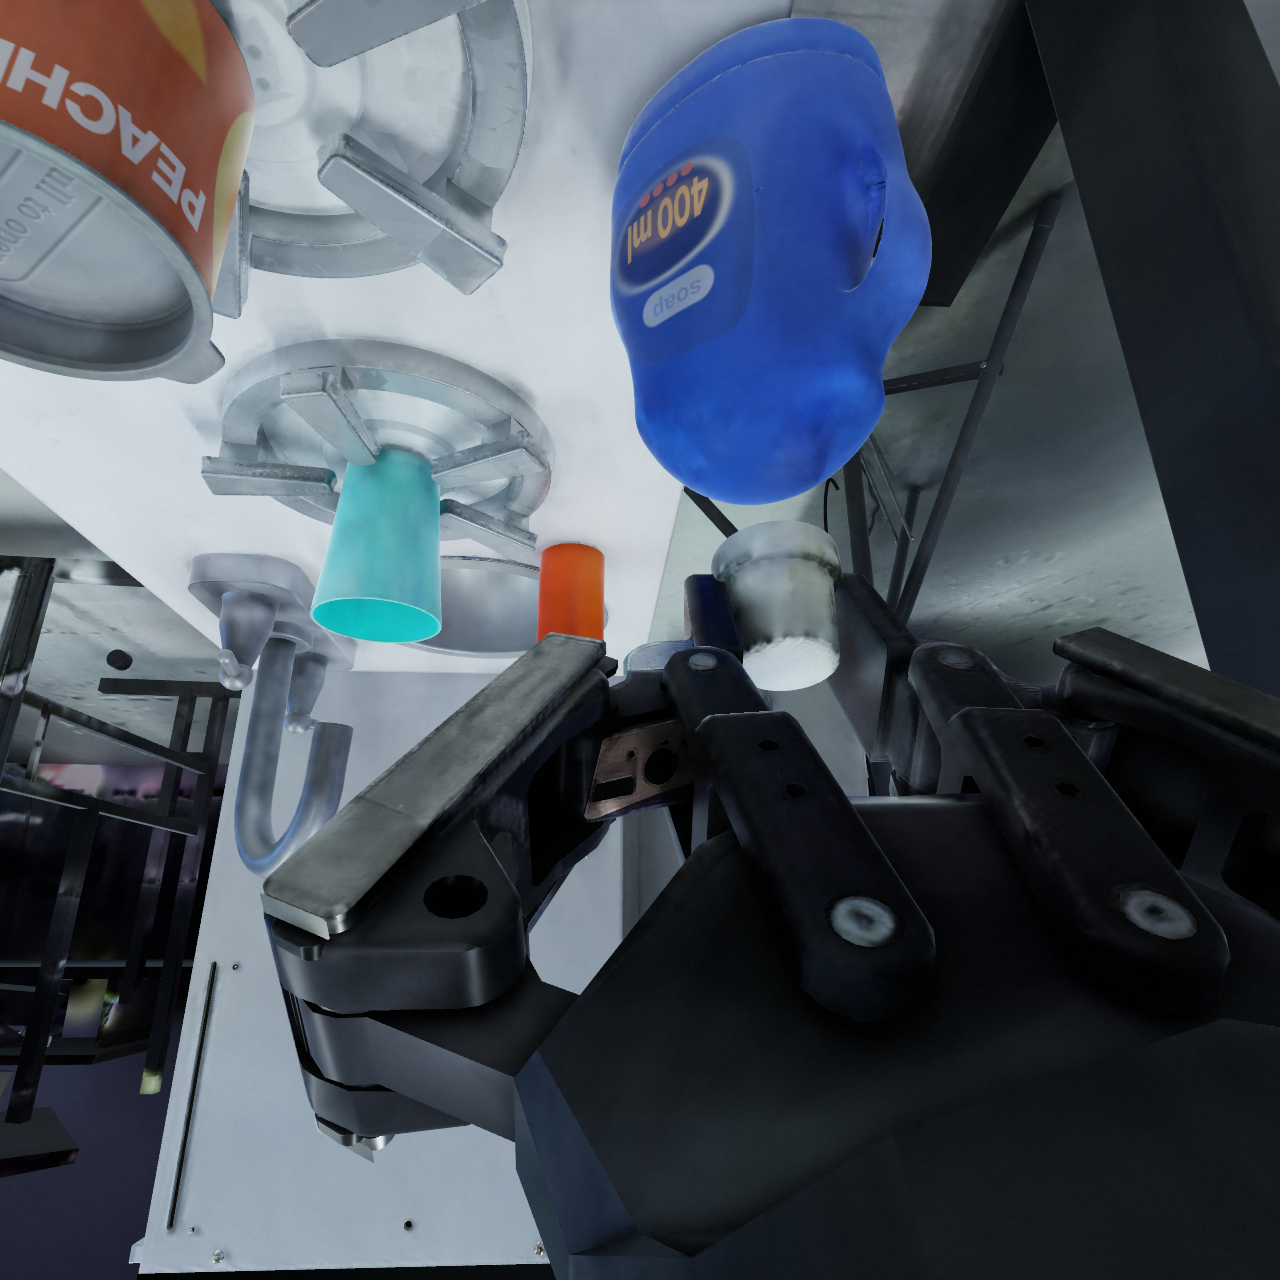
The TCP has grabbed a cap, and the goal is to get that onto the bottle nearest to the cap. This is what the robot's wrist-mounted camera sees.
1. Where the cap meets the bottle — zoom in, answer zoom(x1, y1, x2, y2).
zoom(540, 340, 940, 740)
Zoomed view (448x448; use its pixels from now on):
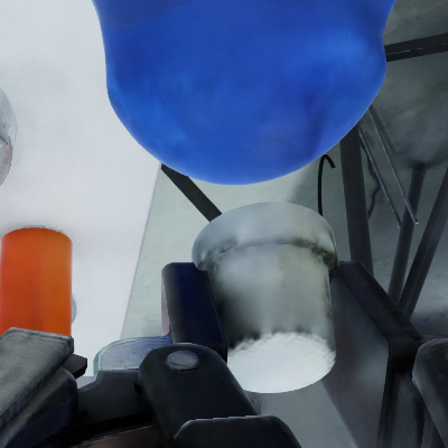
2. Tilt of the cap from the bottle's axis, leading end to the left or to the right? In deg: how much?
3° left
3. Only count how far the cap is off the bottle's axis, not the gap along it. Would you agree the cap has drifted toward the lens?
Yes
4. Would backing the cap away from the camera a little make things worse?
No
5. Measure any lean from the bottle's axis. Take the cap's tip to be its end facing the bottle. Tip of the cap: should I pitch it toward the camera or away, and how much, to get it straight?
Toward, 13°
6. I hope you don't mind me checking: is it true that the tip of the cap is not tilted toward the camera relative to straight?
Yes
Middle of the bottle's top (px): (258, 166)
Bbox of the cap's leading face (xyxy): [191, 200, 333, 289]
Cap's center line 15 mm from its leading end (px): (271, 316)
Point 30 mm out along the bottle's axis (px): (268, 315)
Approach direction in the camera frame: [0.00, -0.94, 0.35]
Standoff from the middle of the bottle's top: 18 mm
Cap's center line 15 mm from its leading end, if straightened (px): (267, 325)
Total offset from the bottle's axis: 2 mm
